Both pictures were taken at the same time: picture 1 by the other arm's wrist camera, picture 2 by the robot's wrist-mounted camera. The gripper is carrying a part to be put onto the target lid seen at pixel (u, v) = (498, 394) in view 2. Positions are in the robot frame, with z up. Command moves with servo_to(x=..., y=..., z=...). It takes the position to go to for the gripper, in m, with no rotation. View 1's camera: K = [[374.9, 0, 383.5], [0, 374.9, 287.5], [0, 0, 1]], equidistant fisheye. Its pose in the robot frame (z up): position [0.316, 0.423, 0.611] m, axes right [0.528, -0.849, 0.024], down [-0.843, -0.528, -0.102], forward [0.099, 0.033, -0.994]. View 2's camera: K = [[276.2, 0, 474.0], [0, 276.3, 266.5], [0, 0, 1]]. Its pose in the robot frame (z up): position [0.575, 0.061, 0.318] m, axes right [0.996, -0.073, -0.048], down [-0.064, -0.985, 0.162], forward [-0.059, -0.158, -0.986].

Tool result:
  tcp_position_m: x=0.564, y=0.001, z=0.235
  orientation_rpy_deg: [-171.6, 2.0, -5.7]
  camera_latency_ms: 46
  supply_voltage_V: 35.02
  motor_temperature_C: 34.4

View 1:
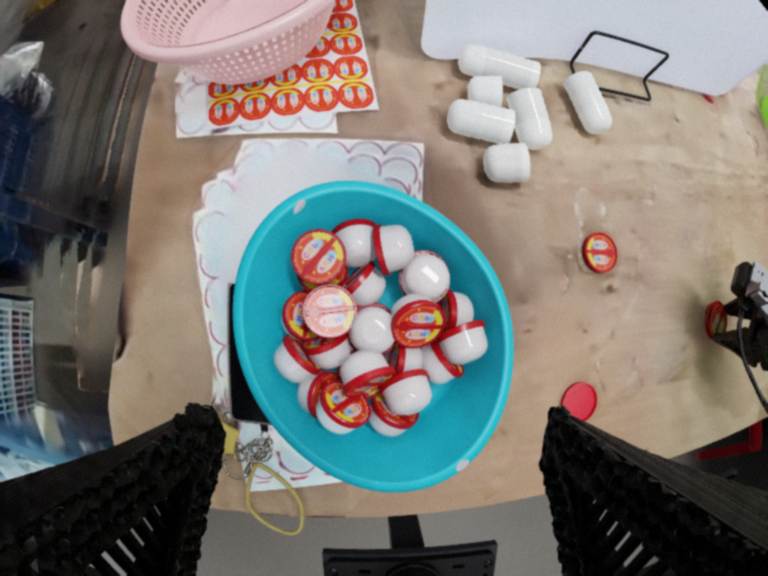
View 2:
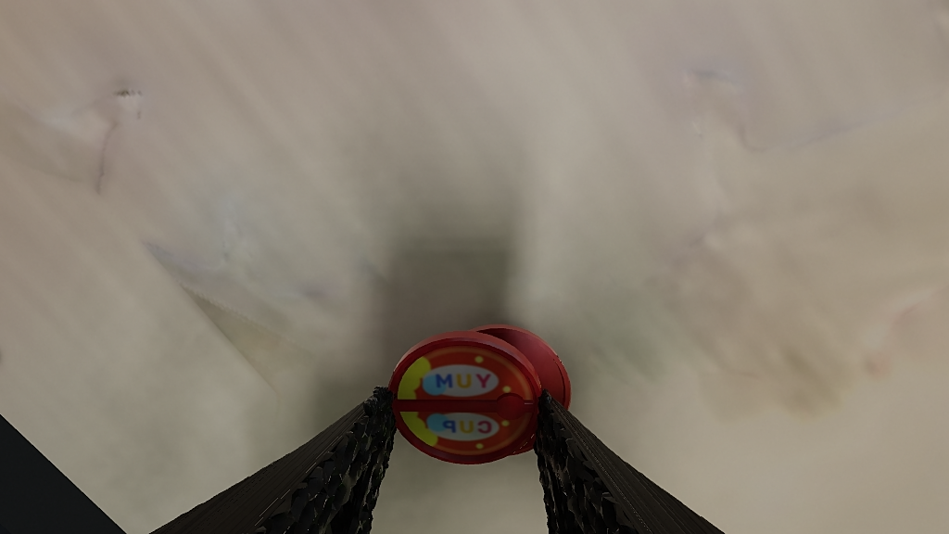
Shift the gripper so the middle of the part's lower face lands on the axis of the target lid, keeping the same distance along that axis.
servo_to(x=0.575, y=-0.003, z=0.235)
